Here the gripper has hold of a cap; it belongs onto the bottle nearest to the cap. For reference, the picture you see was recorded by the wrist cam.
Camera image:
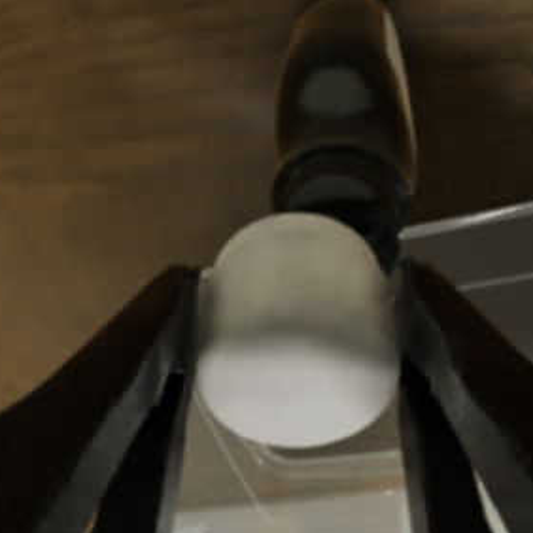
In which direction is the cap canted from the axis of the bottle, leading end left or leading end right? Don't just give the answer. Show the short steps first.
Leading end at (296, 281)
20 mm back along its center line: (298, 376)
If it were straight, that would be at (278, 376)
The difference has a component of 20.3 px right
At about 7.03 px/mm, that's 20.3 / 7.03 = 2.9 mm
Its tail end leans asin(2.9 / 20) = 8° that way, so its leading end points left
=> Left
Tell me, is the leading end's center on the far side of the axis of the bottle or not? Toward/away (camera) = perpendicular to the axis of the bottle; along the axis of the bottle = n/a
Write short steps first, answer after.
Leading end at (296, 281), bottle at (334, 247)
Gap along the axis ≈ 10.1 mm
Pushed straight on, it lands at (303, 245)
Its miss has a component of 3.0 px to the far side
Scale that way ≈ 4.28 px/mm
Offset = 3.0 / 4.28 = 0.7 mm
=> Yes
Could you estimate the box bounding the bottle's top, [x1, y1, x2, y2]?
[271, 193, 400, 297]
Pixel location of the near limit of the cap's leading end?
(305, 211)
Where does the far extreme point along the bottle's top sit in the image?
(326, 296)
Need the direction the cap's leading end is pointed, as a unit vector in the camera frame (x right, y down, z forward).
[-0.03, -0.42, 0.91]
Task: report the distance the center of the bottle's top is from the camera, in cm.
11.2 cm
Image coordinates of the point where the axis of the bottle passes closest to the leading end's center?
(330, 284)
